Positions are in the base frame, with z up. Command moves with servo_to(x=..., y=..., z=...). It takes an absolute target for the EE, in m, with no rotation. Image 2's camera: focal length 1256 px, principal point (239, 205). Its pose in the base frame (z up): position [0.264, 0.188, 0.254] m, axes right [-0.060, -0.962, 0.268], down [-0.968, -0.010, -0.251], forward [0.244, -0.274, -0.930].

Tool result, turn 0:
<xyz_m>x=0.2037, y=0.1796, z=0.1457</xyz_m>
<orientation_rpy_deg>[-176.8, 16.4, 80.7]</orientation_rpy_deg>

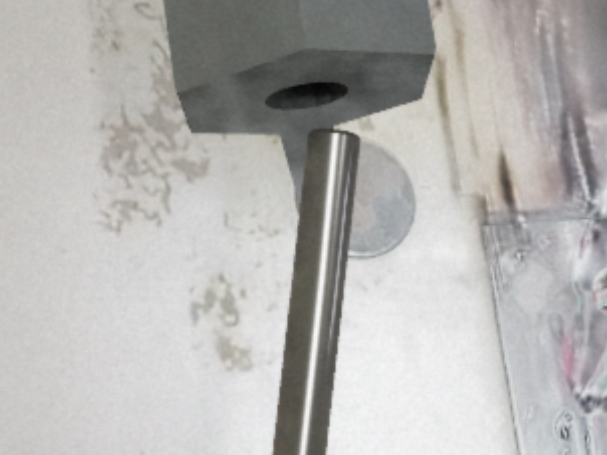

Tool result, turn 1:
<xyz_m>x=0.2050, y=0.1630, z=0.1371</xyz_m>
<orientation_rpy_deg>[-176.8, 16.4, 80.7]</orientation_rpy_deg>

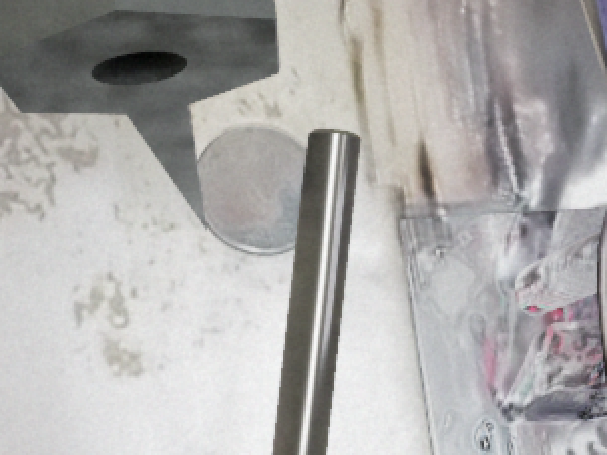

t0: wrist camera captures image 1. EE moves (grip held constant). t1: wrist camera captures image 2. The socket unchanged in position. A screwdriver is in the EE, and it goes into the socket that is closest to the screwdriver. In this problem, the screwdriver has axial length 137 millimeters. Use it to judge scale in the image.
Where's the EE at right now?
x=0.2050, y=0.1630, z=0.1371
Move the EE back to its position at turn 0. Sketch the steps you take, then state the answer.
Now at x=0.2050, y=0.1630, z=0.1371
Move by x=-0.0013, y=0.0166, z=0.0086
x: 0.2050 - 0.0013 = 0.2037
y: 0.1630 + 0.0166 = 0.1796
z: 0.1371 + 0.0086 = 0.1457
Final answer: servo_to(x=0.2037, y=0.1796, z=0.1457)
